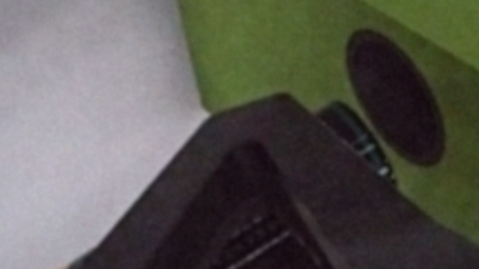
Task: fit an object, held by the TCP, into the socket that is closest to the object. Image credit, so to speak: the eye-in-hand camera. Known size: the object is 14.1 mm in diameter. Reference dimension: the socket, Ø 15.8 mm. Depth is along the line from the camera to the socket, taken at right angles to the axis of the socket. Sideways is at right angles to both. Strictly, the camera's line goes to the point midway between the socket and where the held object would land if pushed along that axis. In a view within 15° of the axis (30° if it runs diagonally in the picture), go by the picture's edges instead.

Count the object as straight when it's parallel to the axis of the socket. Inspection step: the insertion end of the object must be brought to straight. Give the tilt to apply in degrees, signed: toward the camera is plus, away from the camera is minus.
-11°
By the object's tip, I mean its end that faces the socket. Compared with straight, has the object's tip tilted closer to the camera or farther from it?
Closer to the camera.
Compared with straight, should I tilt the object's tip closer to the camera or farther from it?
Farther from the camera.
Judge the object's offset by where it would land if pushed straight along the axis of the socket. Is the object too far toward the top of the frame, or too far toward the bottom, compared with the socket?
Too far toward the bottom
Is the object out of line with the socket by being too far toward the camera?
No
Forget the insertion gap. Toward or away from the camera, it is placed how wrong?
Too far away from the camera
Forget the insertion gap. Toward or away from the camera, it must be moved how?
Toward the camera
